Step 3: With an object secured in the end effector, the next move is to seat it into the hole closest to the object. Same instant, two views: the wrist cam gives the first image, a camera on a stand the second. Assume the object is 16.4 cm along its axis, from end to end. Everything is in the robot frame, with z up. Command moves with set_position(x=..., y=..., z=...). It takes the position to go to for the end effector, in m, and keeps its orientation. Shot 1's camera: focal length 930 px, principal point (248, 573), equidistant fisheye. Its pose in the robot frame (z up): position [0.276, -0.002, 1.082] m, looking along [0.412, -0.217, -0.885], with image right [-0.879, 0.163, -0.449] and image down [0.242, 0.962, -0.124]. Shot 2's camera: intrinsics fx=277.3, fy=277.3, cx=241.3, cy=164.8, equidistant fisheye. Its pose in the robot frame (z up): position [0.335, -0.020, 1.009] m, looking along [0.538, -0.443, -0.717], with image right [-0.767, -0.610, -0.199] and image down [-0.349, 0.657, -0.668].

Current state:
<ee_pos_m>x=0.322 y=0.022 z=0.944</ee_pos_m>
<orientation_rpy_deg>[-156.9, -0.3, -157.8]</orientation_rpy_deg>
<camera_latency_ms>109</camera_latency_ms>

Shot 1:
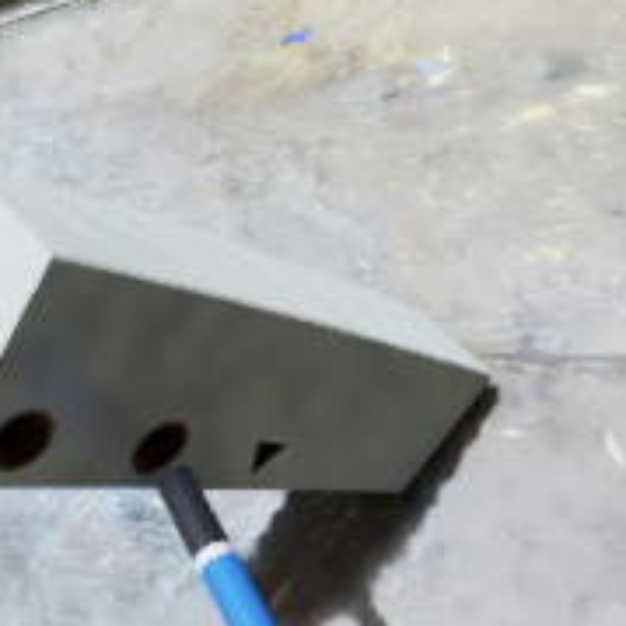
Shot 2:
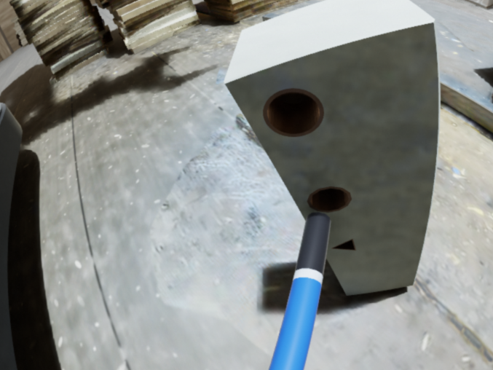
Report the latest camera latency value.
109 ms
